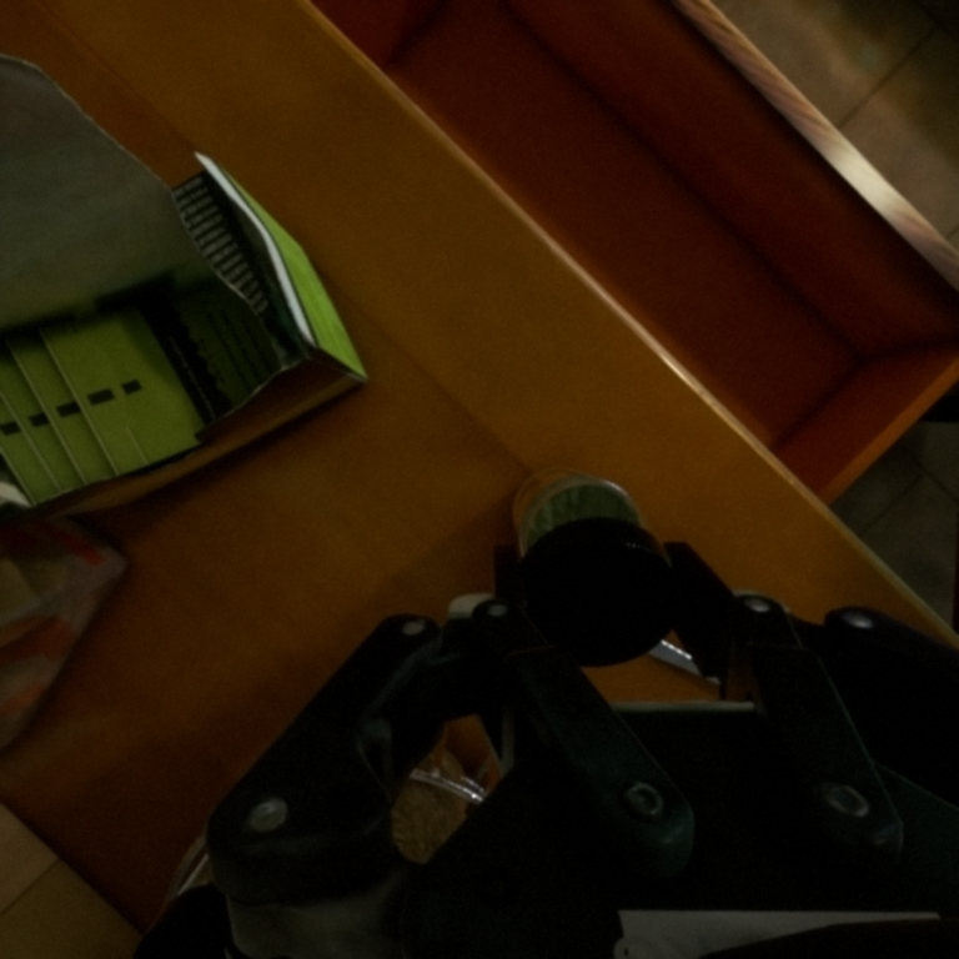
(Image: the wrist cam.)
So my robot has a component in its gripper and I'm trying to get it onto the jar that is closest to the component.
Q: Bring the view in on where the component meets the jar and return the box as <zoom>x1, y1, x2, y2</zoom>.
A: <zoom>440, 390, 750, 700</zoom>
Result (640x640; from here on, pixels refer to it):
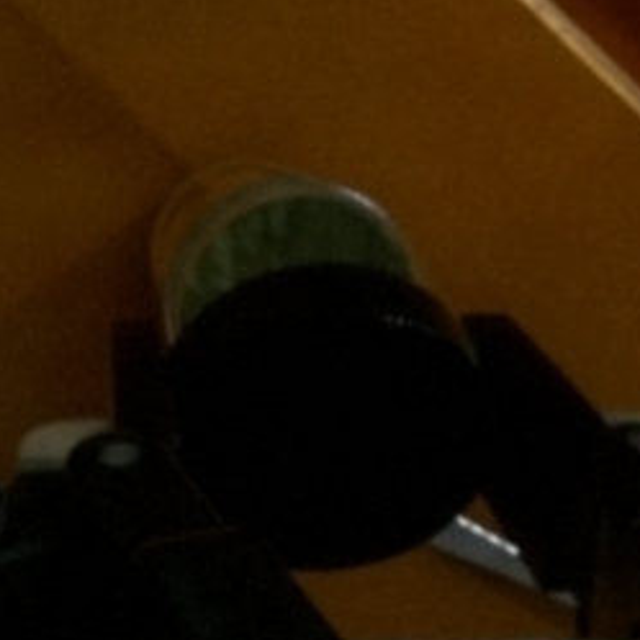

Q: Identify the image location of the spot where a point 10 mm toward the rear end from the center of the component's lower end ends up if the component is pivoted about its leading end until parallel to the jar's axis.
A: [327, 413]

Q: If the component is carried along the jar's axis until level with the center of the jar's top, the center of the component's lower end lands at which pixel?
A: [290, 361]

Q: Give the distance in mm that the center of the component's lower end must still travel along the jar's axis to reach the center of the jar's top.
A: Hard to tell when looking along the axis: roughly 14 to 34 mm. A look from the side would help.

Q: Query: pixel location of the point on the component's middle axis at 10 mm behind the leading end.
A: [327, 442]

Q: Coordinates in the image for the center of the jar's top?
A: [298, 310]

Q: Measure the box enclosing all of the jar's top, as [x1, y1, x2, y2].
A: [183, 195, 414, 424]

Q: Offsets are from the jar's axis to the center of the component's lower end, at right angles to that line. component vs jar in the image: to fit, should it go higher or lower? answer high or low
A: high

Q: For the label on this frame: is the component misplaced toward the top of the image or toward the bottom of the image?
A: Bottom

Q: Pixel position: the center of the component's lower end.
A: [314, 395]

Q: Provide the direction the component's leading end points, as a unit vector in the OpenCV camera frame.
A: [0.01, -0.48, 0.88]

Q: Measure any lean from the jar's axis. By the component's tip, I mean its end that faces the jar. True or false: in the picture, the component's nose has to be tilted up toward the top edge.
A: False

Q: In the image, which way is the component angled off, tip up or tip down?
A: Tip up

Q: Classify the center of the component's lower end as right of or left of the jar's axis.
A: Left
